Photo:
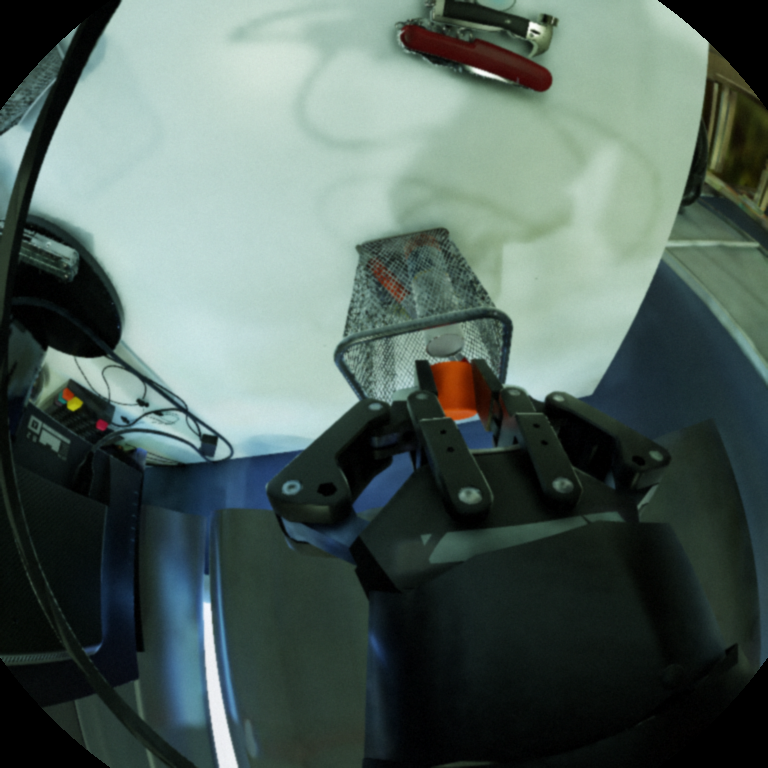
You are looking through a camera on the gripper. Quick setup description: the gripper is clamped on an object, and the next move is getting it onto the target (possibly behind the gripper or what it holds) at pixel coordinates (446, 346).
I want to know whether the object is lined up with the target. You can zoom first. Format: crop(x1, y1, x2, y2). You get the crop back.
crop(380, 280, 520, 420)
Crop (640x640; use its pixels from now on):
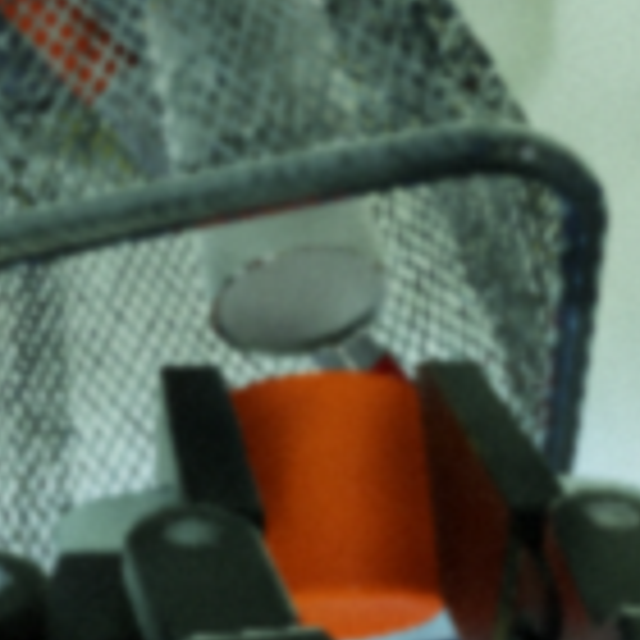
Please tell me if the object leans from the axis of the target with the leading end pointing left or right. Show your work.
Leading end at (309, 413)
20 mm back along its center line: (325, 578)
If it were straight, that would be at (340, 563)
The difference has a component of 17.8 px left
At about 8.84 px/mm, that's 17.8 / 8.84 = 2.0 mm
Its tail end leans asin(2.0 / 20) = 6° that way, so its leading end points right
=> Right
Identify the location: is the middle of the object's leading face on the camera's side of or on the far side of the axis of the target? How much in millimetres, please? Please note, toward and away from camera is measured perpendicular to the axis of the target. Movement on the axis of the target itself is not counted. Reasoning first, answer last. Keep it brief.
Leading end at (309, 413), target at (302, 305)
Gap along the axis ≈ 17.9 mm
Pushed straight on, it lands at (283, 293)
Its miss has a component of 15.4 px towards the camera
Scale that way ≈ 4.69 px/mm
Offset = 15.4 / 4.69 = 3.3 mm
=> 3.3 mm to the camera's side
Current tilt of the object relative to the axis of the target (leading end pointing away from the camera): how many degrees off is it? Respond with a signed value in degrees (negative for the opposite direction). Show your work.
If it were straight, the object would be seen about 58° from end-on
It's seen about 70° from end-on
Its tail end leans 70 - 58 = 12° away from the camera, so its leading end points towards the camera
=> -12
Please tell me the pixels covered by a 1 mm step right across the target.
7.9
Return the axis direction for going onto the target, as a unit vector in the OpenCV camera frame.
[-0.07, -0.85, 0.51]
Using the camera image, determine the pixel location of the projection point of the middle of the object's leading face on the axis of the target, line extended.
(329, 424)
